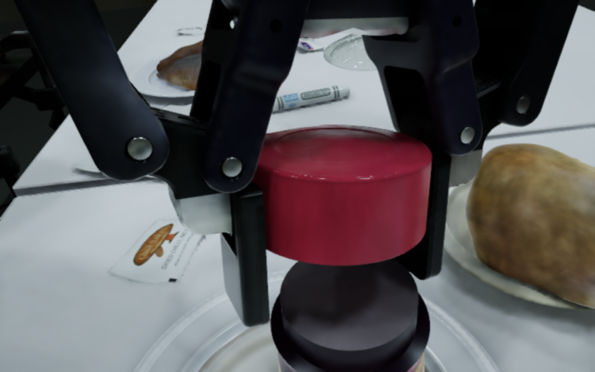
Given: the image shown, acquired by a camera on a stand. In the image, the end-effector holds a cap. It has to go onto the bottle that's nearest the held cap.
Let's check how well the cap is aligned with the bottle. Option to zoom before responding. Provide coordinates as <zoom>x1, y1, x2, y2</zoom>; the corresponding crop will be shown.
<zoom>210, 62, 520, 372</zoom>
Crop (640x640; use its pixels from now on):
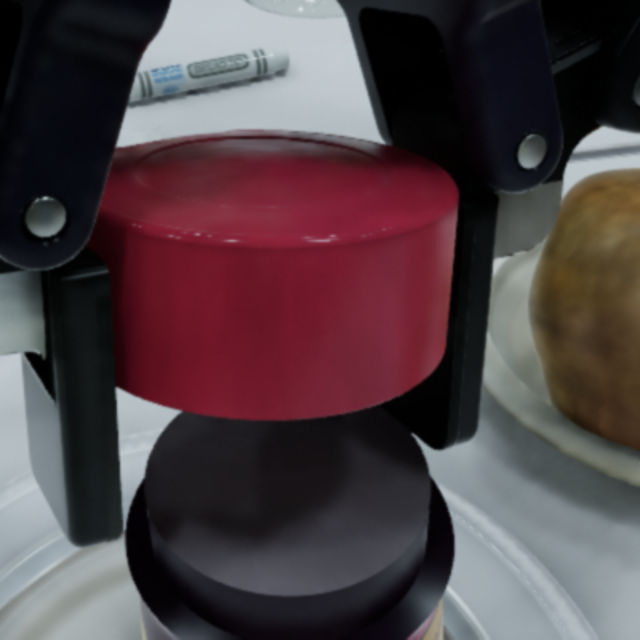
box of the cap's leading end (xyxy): [73, 259, 444, 421]
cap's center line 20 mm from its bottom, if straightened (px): [250, 200]
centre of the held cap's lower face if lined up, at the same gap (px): [280, 339]
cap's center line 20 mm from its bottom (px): [259, 184]
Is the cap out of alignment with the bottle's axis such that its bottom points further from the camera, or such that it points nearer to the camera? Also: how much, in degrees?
nearer, 14°
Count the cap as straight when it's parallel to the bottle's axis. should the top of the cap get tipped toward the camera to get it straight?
yes
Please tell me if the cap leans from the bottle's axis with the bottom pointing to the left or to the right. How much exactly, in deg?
left, 4°
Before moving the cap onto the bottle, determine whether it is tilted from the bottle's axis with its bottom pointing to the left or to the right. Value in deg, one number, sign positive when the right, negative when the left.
-4
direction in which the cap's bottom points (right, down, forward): [0.01, 0.93, 0.36]
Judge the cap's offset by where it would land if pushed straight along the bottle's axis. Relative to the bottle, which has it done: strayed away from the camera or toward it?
away
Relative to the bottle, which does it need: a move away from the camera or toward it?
toward
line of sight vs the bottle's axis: 42°
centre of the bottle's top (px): [284, 473]
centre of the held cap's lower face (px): [256, 326]
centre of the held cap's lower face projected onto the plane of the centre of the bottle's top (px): [263, 458]
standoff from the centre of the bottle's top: 2.57 cm
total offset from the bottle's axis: 0.43 cm
